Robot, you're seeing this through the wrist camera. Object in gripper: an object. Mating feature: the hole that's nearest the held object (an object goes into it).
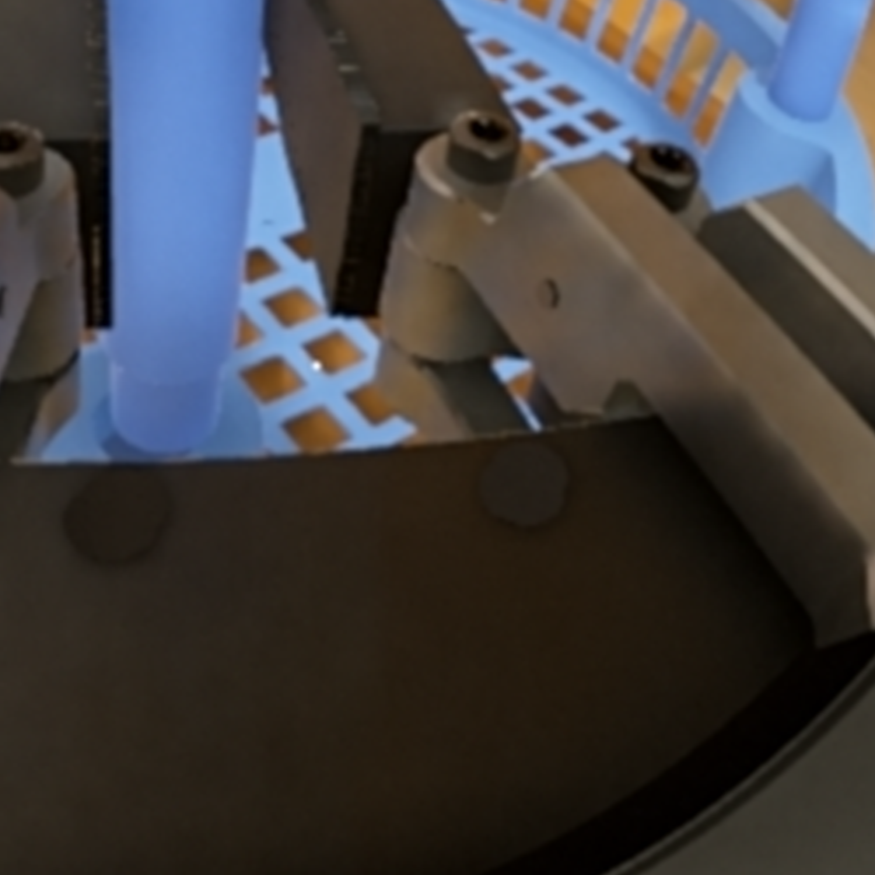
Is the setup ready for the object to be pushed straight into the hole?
No. Shift the object 2.8 mm left and 1.9 mm to the near side. Then push it straight in.
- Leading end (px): (164, 415)
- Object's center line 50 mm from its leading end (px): (175, 183)
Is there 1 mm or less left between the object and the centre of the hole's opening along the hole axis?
Yes
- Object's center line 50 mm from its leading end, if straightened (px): (178, 182)
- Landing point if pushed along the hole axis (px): (164, 416)
